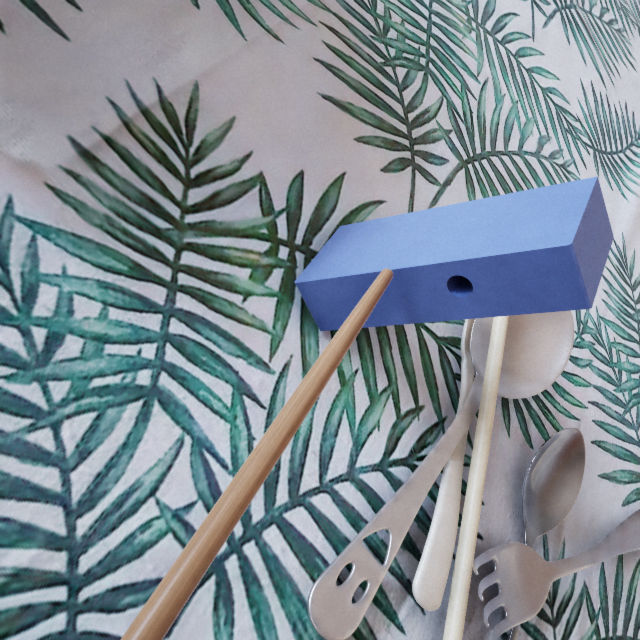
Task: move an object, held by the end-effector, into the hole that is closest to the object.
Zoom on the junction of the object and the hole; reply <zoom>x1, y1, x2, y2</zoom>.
<zoom>300, 150, 550, 400</zoom>
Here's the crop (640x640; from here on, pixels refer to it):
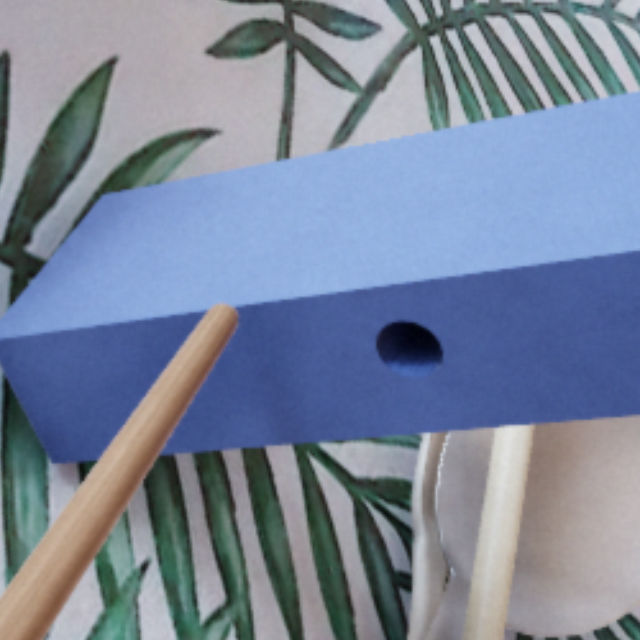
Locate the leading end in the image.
(226, 313)
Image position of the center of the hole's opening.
(409, 349)
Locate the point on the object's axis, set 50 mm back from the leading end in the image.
(35, 598)
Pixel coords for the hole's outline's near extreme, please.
(424, 327)
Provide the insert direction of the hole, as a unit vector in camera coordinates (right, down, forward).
[0.44, -0.60, 0.66]
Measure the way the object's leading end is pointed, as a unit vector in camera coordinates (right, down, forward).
[0.41, -0.56, 0.72]
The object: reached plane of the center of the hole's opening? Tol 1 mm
No
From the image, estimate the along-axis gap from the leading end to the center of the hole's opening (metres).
0.0039 m
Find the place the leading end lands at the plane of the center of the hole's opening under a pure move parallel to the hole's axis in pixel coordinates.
(239, 294)
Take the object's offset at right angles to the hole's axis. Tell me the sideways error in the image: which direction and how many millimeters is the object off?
Left, 18.9 mm
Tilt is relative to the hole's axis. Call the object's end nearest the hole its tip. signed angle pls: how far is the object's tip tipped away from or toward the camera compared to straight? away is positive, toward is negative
+4°
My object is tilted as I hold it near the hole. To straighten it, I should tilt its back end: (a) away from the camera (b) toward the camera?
a
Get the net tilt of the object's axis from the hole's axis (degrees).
5°
